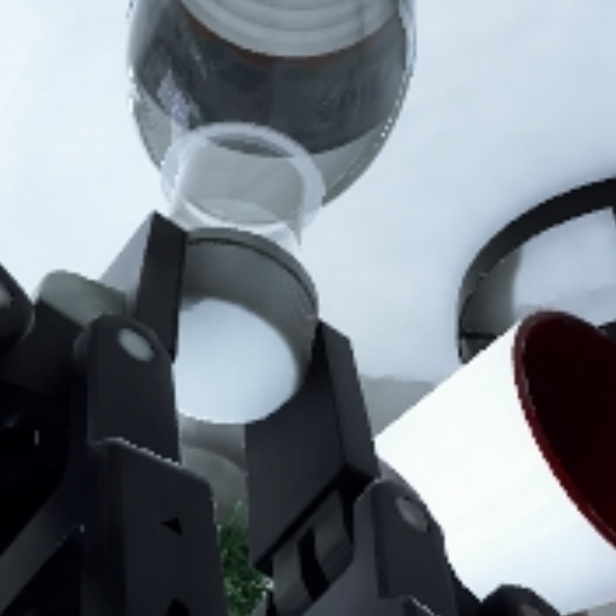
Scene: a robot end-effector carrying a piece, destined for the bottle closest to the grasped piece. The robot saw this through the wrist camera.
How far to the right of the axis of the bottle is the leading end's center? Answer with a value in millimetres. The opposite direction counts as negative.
1.6
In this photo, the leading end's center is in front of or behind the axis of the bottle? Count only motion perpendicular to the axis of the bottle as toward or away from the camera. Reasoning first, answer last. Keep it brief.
Leading end at [229, 297], bottle at [240, 189]
Gap along the axis ≈ 29.1 mm
Pushed straight on, it lands at [252, 176]
Its miss has a component of 14.9 px toward the viewer
Scale that way ≈ 3.68 px/mm
Offset = 14.9 / 3.68 = 4.0 mm
Answer: in front
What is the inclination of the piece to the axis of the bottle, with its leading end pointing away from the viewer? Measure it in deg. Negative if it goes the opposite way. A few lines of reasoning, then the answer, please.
If it were straight, the piece would be seen about 52° from end-on
It's seen about 44° from end-on
Its tail end leans 52 - 44 = 8° toward the viewer, so its leading end points away from the viewer
Answer: 8
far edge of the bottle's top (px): [230, 244]
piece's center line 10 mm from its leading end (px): [217, 340]
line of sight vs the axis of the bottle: 46°
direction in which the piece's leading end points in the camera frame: [0.19, -0.52, 0.83]
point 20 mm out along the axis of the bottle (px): [225, 269]
